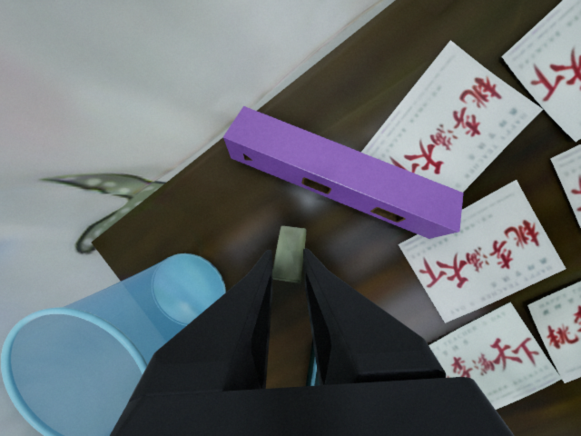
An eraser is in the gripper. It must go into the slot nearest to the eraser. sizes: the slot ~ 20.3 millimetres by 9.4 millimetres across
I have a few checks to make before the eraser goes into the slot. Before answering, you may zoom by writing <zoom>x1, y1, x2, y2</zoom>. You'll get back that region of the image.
<zoom>220, 130, 400, 310</zoom>
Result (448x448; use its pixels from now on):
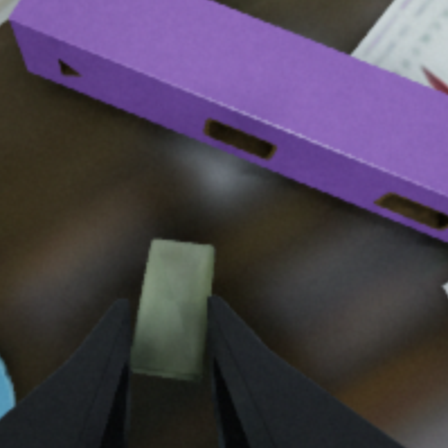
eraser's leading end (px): (183, 246)
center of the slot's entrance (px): (239, 139)
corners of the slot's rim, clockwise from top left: (210, 119), (274, 145), (265, 159), (206, 134)
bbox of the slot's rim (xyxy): [206, 119, 274, 159]
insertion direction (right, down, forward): [0.37, -0.87, 0.31]
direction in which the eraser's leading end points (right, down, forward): [0.14, -0.85, 0.51]
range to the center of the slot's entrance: 14.0 cm
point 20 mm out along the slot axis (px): (216, 196)
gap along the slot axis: 36.6 mm
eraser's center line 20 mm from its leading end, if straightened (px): (156, 311)
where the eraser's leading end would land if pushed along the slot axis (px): (226, 141)
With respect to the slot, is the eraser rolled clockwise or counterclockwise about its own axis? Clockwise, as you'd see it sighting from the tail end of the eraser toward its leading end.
counterclockwise
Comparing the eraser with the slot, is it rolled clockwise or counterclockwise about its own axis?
counterclockwise
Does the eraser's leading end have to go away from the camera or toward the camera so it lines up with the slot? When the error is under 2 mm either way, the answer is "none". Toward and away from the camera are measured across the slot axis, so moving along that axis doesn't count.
toward
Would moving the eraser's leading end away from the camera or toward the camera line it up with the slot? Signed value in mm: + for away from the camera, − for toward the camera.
-4.0
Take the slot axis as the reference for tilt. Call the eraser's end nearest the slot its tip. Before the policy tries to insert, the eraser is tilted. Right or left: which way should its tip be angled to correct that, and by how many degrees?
Right, 13 degrees
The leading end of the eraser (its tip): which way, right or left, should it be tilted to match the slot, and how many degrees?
Right, 13°
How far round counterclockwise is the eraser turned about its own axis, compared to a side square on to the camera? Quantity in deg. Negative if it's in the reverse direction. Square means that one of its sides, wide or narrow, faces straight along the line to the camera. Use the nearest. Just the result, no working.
3
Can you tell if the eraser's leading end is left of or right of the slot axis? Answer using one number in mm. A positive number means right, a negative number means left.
-3.5
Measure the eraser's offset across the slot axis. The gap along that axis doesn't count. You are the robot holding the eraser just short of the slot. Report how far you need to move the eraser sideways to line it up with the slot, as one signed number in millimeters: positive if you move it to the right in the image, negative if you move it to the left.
+3.5 mm
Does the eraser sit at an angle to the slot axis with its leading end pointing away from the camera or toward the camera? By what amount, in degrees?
away, 13 degrees
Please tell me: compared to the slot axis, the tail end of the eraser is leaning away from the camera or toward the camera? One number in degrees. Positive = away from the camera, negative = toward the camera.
-13
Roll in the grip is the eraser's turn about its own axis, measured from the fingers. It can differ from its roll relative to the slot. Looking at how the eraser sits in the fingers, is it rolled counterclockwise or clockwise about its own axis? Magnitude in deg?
0 degrees
